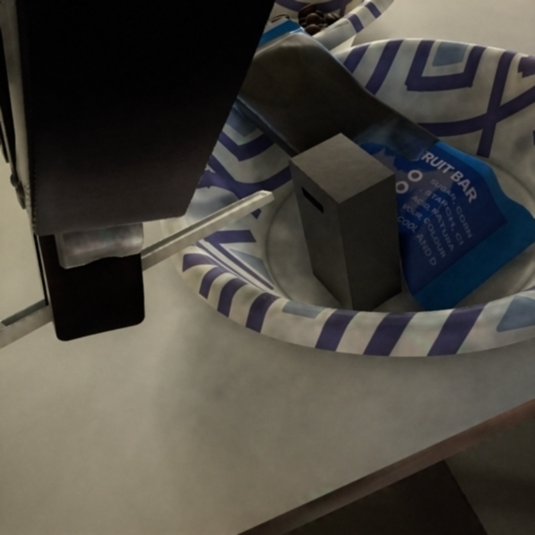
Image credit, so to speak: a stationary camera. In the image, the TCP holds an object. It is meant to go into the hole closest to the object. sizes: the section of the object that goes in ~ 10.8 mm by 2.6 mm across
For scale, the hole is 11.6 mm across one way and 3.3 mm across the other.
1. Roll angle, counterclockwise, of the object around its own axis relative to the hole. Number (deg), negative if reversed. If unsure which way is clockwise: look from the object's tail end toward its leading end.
28.3
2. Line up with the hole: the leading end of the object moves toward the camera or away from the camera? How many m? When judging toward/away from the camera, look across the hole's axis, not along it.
away, 0.0012 m
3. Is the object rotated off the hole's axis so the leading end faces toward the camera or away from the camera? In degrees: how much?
away, 0.4°
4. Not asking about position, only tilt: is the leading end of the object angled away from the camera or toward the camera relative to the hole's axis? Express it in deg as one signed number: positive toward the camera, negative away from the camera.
-0.4
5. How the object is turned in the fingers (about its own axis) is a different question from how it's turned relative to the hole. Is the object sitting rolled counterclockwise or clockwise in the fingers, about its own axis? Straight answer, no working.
counterclockwise
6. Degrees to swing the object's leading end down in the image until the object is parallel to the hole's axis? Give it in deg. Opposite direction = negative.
0.7
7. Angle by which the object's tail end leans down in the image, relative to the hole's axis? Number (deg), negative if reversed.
0.7
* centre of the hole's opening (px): (312, 200)
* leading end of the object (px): (268, 194)
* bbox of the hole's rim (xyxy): [301, 187, 323, 213]
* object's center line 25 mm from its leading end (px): (188, 237)
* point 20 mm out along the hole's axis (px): (251, 233)
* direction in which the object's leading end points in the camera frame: [0.85, -0.48, 0.20]
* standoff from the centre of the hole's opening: 0.0109 m
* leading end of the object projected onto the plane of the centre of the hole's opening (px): (302, 176)
